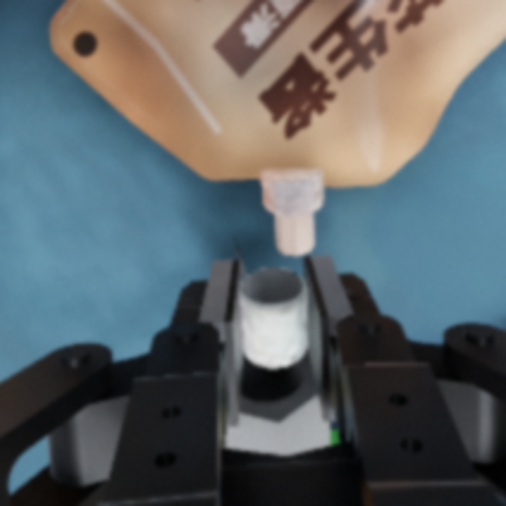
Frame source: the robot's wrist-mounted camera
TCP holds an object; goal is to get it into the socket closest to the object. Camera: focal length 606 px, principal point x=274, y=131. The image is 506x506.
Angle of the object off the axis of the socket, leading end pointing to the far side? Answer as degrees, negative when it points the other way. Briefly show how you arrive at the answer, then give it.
Leading end at x=275, y=347
10 mm back along its center line: x=273, y=315
If it were straight, that would be at x=273, y=314
The difference has a component of 0.8 px to the near side
At about 2.67 px/mm, that's 0.8 / 2.67 = 0.3 mm
Its rear end leans asin(0.3 / 10) = 2° that way, so its leading end points to the far side
Answer: 2
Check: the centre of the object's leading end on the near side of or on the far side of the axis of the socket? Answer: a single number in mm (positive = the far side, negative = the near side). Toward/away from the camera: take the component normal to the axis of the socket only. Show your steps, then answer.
Leading end at x=275, y=347, socket at x=267, y=372
Gap along the axis ≈ 6.3 mm
Pushed straight in, it lands at x=276, y=366
Its miss has a component of 5.0 px to the far side
Scale that way ≈ 2.9 px/mm
Offset = 5.0 / 2.9 = 1.7 mm
Answer: 1.7
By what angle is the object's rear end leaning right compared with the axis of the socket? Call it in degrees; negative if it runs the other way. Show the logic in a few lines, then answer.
Leading end at x=275, y=347
10 mm back along its center line: x=273, y=315
If it were straight, that would be at x=273, y=314
The difference has a component of 0.4 px right
At about 4.08 px/mm, that's 0.4 / 4.08 = 0.1 mm
Its rear end leans asin(0.1 / 10) = 1° that way, so its leading end points left
Answer: 1
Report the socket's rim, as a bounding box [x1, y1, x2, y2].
[229, 346, 304, 401]
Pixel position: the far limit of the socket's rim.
x=265, y=346
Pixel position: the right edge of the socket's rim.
x=304, y=369
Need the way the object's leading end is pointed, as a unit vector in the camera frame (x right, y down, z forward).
[0.03, 0.92, 0.40]
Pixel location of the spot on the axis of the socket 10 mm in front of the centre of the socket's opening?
x=265, y=341
